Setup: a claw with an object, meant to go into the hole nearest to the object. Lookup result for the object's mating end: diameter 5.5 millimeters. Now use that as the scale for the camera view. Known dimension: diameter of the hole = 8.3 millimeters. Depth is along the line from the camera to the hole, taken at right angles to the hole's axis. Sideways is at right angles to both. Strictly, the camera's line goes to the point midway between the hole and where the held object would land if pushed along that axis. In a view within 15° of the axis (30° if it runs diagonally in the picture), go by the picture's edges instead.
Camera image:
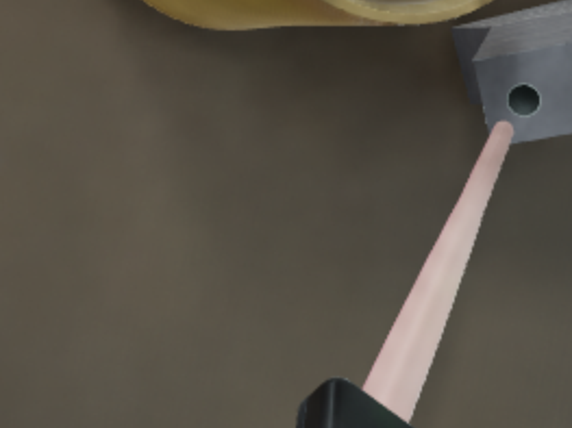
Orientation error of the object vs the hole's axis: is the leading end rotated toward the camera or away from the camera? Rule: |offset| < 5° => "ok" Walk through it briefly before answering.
Leading end at (504, 129)
50 mm back along its center line: (479, 187)
If it were straight, that would be at (478, 190)
The difference has a component of 3.4 px toward the camera
At about 4.35 px/mm, that's 3.4 / 4.35 = 0.8 mm
Its back end leans asin(0.8 / 50) = 1° that way, so its leading end points away from the camera
Final answer: ok
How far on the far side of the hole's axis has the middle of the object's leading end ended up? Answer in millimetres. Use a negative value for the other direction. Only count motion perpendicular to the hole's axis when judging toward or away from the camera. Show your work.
Leading end at (504, 129), hole at (523, 100)
Gap along the axis ≈ 22.9 mm
Pushed straight in, it lands at (513, 106)
Its miss has a component of 9.7 px away from the camera
Scale that way ≈ 3.66 px/mm
Offset = 9.7 / 3.66 = 2.7 mm
Final answer: 2.7
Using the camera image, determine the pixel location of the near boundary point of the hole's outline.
(529, 86)
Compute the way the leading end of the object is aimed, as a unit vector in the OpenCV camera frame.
[0.07, -0.27, 0.96]
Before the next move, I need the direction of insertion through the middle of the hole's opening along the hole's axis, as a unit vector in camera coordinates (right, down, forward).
[0.07, -0.28, 0.96]
